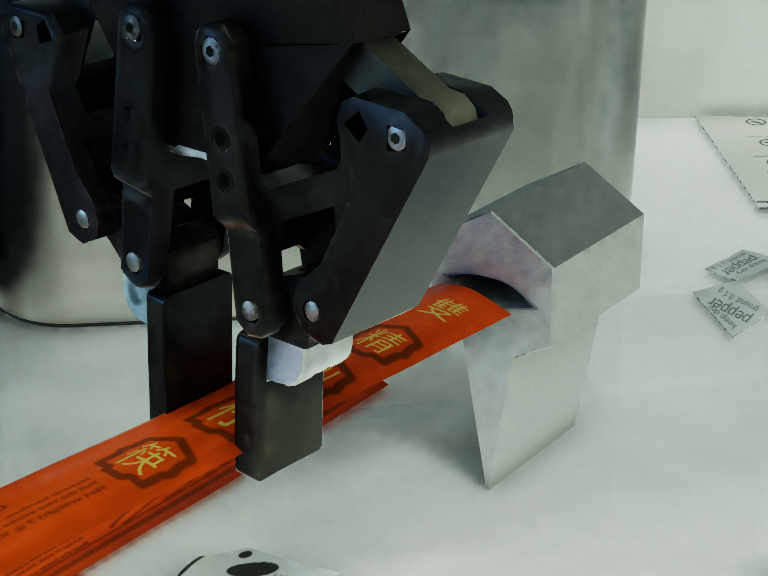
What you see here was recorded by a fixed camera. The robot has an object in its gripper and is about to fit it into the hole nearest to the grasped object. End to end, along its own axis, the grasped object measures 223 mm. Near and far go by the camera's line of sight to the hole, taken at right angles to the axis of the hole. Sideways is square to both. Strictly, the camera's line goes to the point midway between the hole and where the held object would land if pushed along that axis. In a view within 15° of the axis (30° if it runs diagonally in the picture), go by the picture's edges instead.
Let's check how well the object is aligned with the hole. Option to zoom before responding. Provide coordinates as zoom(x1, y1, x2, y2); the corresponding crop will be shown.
zoom(290, 150, 610, 470)
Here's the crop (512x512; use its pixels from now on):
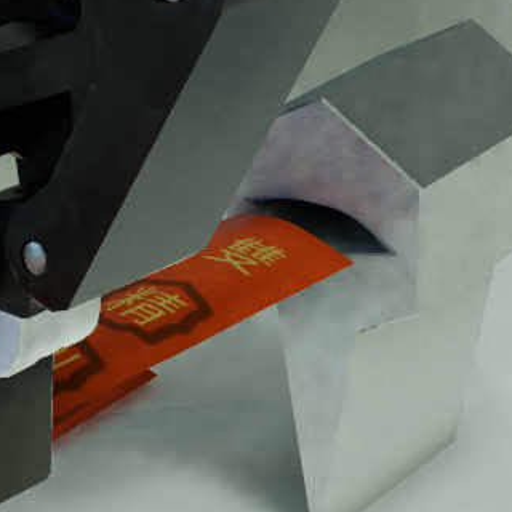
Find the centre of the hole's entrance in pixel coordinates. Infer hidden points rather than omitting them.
(319, 224)
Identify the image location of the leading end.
(296, 236)
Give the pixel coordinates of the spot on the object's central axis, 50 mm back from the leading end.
(103, 330)
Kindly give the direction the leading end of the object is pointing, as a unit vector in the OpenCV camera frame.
[0.66, -0.30, 0.69]
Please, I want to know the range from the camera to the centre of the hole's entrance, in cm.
42.5 cm
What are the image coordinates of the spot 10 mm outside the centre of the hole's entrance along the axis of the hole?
(286, 244)
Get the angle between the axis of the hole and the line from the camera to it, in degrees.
41.3°
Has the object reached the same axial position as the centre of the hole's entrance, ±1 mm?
Yes
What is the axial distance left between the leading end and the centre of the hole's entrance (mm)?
0.7 mm
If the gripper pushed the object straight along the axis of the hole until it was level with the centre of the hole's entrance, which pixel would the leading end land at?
(298, 235)
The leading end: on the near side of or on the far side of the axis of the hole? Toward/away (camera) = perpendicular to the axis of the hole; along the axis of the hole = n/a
Far side
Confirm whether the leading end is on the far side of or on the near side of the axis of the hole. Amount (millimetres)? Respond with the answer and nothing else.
Far side, 5.5 mm
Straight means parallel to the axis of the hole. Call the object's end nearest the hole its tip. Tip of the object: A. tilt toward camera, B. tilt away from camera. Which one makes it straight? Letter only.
B
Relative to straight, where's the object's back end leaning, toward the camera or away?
It's leaning away from the camera.
